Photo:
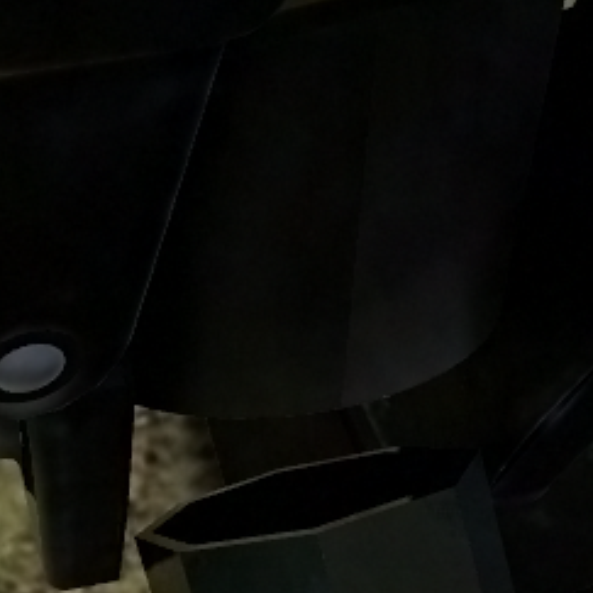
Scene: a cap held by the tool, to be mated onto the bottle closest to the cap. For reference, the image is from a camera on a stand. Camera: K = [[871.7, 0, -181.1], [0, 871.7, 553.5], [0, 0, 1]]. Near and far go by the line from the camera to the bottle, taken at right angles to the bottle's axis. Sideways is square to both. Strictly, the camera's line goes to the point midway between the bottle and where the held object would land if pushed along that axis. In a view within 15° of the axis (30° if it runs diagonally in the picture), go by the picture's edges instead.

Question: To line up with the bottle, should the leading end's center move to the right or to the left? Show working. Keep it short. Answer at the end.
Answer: Leading end at (261, 315), bottle at (293, 496)
Gap along the axis ≈ 15.6 mm
Pushed straight on, it lands at (309, 489)
Its miss has a component of 16.8 px to the right
Scale that way ≈ 13.17 px/mm
Offset = 16.8 / 13.17 = 1.3 mm
=> left
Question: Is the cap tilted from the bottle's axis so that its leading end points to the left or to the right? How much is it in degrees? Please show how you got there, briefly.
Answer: Leading end at (261, 315)
20 mm back along its center line: (269, 57)
If it were straight, that would be at (196, 78)
The difference has a component of 71.3 px to the right
At about 15.52 px/mm, that's 71.3 / 15.52 = 4.6 mm
Its back end leans asin(4.6 / 20) = 13° that way, so its leading end points to the left
=> left, 13 degrees
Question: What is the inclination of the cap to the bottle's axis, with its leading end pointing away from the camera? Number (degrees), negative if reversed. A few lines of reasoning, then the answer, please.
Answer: If it were straight, the cap would be seen about 88° from end-on
It's seen about 63° from end-on
Its back end leans 88 - 63 = 25° nearer to the camera, so its leading end points further from the camera
=> 25
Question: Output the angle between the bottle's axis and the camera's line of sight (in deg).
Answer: 77 degrees
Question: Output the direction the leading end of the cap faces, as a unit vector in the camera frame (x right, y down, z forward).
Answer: [0.28, 0.75, 0.60]
